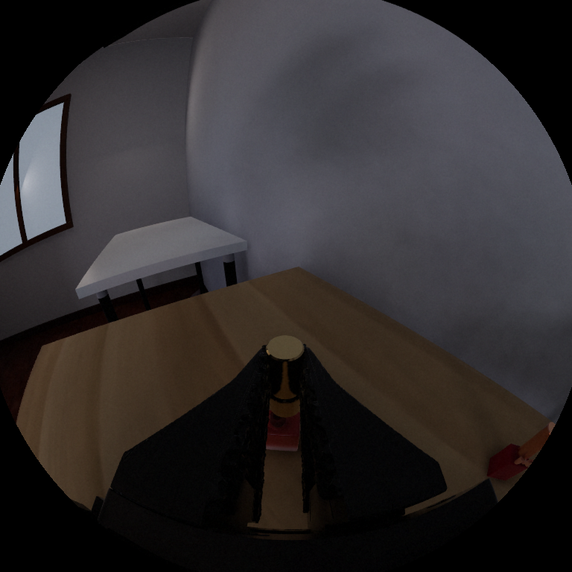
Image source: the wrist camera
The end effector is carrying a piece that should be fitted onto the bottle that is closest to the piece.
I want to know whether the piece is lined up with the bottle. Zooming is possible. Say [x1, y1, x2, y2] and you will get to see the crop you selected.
[200, 360, 330, 490]
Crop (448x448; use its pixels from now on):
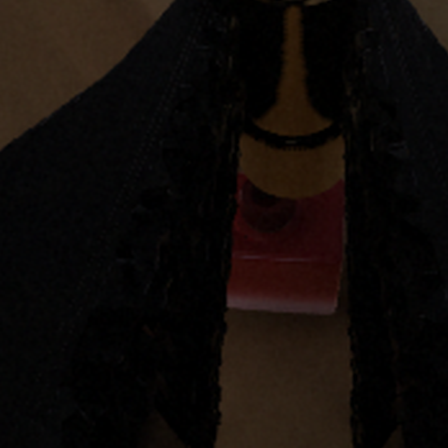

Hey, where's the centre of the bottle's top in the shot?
(266, 192)

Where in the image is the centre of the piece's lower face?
(294, 151)

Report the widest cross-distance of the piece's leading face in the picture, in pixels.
111 px

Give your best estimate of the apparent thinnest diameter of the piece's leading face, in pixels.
89 px

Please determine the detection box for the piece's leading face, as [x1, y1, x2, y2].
[238, 108, 350, 198]

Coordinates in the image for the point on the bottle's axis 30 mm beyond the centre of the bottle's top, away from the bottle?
(260, 114)

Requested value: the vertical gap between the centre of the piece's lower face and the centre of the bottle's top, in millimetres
33 mm

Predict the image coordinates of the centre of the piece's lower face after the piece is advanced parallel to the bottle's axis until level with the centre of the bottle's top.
(295, 231)

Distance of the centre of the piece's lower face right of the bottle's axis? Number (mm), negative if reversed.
+5

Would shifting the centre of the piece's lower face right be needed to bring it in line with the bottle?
No

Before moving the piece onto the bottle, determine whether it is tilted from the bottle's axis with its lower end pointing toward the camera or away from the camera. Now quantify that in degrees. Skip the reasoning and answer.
Toward, 1 deg

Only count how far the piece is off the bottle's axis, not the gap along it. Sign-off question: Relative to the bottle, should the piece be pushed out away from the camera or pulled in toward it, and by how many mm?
Out away from the camera, 9 mm

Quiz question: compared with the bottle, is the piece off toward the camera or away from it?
Toward it
